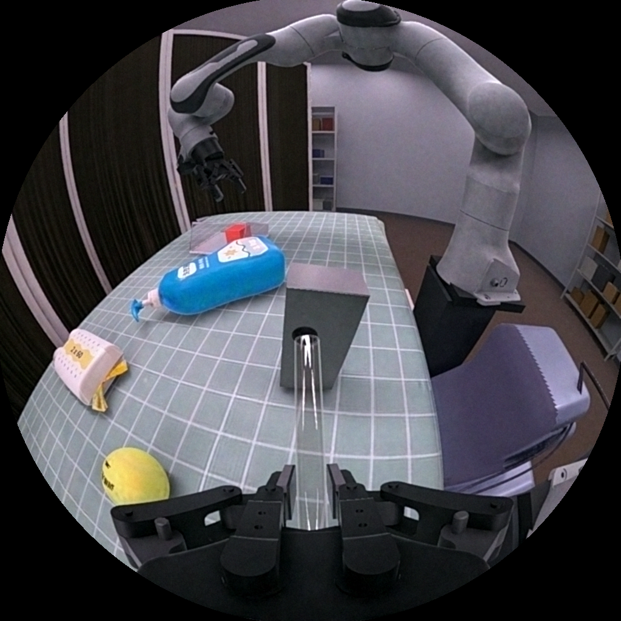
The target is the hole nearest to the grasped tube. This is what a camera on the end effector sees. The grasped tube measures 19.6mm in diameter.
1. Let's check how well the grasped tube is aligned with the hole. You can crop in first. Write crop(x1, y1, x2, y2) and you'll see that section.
crop(250, 310, 380, 440)
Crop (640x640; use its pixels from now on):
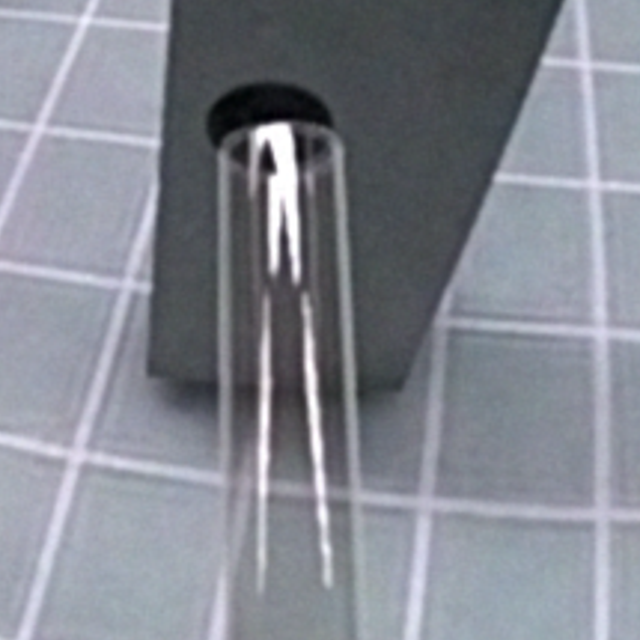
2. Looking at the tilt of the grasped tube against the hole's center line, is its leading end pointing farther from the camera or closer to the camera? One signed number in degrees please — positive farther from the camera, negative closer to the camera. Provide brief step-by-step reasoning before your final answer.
If it were straight, the grasped tube would be seen about 48° from end-on
It's seen about 64° from end-on
Its rear end leans 64 - 48 = 16° farther from the camera, so its leading end points closer to the camera
=> -16
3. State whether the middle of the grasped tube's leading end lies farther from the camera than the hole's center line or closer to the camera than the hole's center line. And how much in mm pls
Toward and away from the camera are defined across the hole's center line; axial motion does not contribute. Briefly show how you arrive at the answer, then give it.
Leading end at [281, 149], hole at [269, 127]
Gap along the axis ≈ 4.7 mm
Pushed straight in, it lands at [281, 128]
Its miss has a component of 0.8 px farther from the camera
Scale that way ≈ 4.24 px/mm
Offset = 0.8 / 4.24 = 0.2 mm
=> Farther, 0.2 mm
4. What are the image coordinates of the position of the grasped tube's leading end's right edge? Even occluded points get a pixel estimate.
[343, 148]
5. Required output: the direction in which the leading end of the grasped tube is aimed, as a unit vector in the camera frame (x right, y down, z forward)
[-0.03, -0.83, 0.56]
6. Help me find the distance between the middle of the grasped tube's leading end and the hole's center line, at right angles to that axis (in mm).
1.9 mm
